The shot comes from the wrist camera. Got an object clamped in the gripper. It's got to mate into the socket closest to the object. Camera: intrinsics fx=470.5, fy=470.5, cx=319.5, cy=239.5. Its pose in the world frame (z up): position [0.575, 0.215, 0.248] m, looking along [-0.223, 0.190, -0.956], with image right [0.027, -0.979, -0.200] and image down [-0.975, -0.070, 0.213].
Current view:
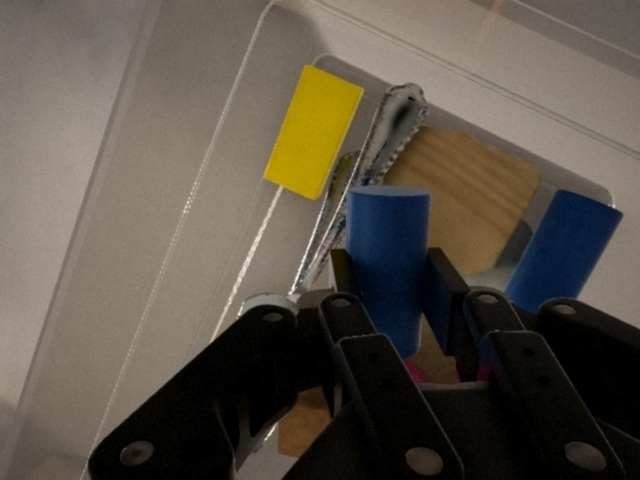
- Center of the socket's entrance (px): (378, 375)
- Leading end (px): (380, 344)
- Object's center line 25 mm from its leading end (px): (384, 280)
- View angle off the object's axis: 64°
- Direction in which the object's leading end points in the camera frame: [-0.02, 0.97, 0.24]
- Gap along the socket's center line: 11.9 mm
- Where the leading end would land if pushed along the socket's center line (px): (378, 373)

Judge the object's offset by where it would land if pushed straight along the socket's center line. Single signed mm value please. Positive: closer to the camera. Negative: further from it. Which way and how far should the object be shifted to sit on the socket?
2.0

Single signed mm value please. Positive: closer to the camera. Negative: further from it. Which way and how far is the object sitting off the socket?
-2.0

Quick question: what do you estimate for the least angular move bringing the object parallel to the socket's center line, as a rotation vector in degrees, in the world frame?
[0, 1, 0]

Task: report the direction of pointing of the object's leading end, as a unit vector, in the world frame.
[-1.00, 0.00, -0.01]

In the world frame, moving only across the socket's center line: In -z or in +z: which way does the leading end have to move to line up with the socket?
+z
